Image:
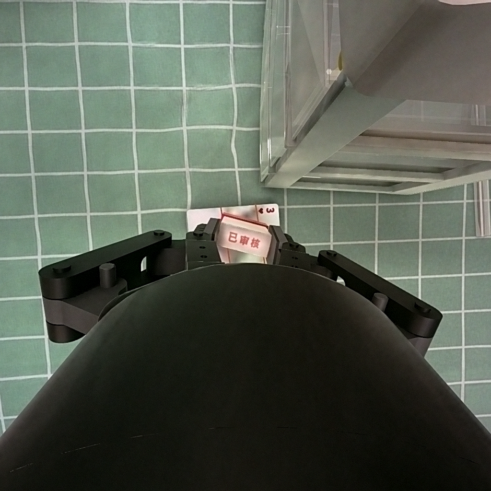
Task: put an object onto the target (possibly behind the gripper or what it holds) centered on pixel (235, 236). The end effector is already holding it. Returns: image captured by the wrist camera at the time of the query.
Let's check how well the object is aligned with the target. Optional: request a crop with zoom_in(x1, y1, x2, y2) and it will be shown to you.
zoom_in(150, 140, 350, 340)
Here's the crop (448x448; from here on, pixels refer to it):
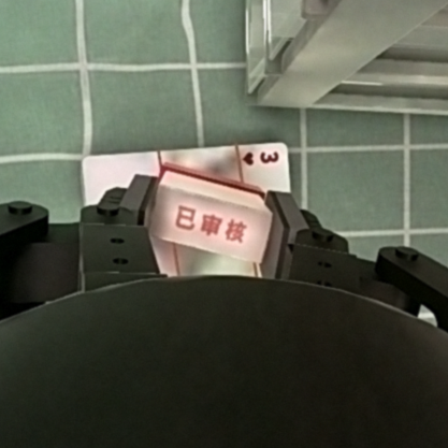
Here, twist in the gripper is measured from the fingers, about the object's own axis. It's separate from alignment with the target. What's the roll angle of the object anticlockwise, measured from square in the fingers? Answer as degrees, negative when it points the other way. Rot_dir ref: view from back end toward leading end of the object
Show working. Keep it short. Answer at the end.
Across its leading end, its midline runs from [158, 183] to [253, 208]
Square in the fingers, that would run from [157, 190] to [254, 202]
So it's rolled about 8° clockwise
Answer: -8
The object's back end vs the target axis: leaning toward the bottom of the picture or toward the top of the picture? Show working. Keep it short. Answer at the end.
Leading end at [206, 196]
50 mm back along its center line: [209, 216]
If it were straight, that would be at [213, 195]
The difference has a component of 21.3 px toward the bottom of the picture
At about 3.36 px/mm, that's 21.3 / 3.36 = 6.3 mm
Its back end leans asin(6.3 / 50) = 7° that way, so its leading end points toward the top of the picture
Answer: Down
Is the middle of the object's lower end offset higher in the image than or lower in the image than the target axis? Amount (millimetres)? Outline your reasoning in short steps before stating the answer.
Leading end at [206, 196], target at [190, 216]
Gap along the axis ≈ 17.3 mm
Pushed straight on, it lands at [204, 196]
Its miss has a component of 20.3 px toward the top of the picture
Scale that way ≈ 2.43 px/mm
Offset = 20.3 / 2.43 = 8.4 mm
Answer: Higher, 8.4 mm
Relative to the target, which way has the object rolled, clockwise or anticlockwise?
Clockwise
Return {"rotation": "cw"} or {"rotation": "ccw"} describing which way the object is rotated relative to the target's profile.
{"rotation": "cw"}
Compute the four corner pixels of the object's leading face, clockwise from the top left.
[164, 161], [259, 186], [247, 230], [153, 206]
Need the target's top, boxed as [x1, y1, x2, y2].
[80, 138, 297, 295]
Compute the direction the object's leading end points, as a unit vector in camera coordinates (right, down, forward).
[-0.03, -0.19, 0.98]
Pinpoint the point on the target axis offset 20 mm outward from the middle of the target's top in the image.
[191, 218]
